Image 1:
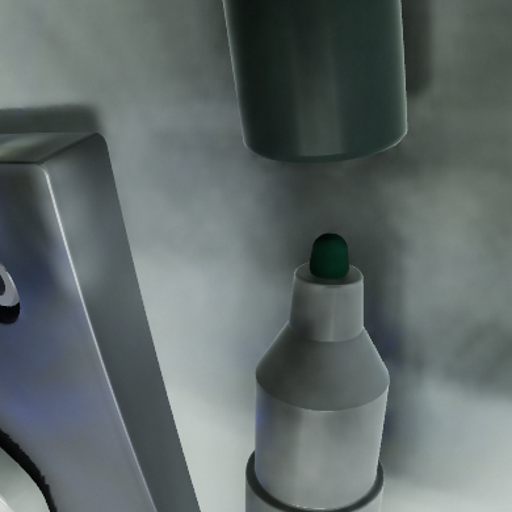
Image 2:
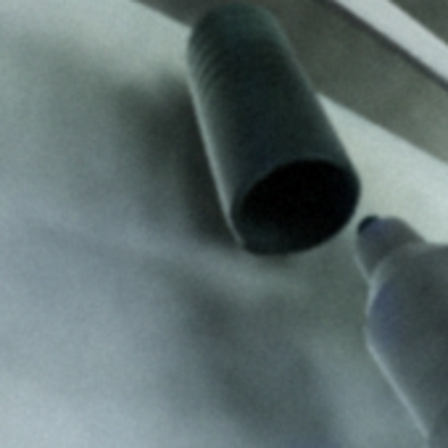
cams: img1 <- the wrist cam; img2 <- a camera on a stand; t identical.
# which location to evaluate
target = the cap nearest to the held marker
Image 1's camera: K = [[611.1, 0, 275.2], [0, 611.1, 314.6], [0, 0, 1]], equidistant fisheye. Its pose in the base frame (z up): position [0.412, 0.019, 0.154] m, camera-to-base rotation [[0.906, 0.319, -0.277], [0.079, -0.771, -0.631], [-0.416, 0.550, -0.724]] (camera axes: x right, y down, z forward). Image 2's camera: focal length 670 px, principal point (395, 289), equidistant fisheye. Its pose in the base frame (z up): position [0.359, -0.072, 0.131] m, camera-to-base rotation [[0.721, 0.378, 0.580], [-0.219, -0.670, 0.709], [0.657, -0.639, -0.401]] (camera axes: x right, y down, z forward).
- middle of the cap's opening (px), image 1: (325, 135)
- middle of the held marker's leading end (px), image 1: (331, 234)
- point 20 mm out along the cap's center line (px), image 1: (338, 295)
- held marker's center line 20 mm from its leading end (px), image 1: (320, 401)
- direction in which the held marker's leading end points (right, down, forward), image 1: [0.02, -0.90, -0.44]
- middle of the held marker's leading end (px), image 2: (367, 223)
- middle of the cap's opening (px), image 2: (298, 208)
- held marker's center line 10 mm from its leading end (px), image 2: (406, 273)
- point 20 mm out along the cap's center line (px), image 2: (350, 334)
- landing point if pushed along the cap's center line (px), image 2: (344, 178)
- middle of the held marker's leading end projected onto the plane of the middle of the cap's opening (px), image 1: (324, 157)
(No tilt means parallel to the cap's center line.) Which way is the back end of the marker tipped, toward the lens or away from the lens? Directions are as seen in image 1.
Toward the lens
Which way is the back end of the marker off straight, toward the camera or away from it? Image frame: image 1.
Toward the camera, by 9°.
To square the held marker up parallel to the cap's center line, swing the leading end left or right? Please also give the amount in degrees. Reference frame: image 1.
left, 7°
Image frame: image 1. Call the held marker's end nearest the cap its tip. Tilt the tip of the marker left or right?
Left
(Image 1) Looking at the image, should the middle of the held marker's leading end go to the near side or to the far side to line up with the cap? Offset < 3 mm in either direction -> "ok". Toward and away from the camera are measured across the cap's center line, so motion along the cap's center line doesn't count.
far side
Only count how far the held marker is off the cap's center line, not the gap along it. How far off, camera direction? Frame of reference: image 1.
6.8 mm too close to the camera.
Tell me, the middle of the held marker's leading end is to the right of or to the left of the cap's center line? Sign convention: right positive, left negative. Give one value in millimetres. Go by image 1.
-0.3
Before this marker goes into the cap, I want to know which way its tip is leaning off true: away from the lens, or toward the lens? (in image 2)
Away from the lens
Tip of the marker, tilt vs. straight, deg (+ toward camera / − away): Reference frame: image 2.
-9°
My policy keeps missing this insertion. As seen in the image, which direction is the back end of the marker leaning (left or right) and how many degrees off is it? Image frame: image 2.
Right, 7 degrees
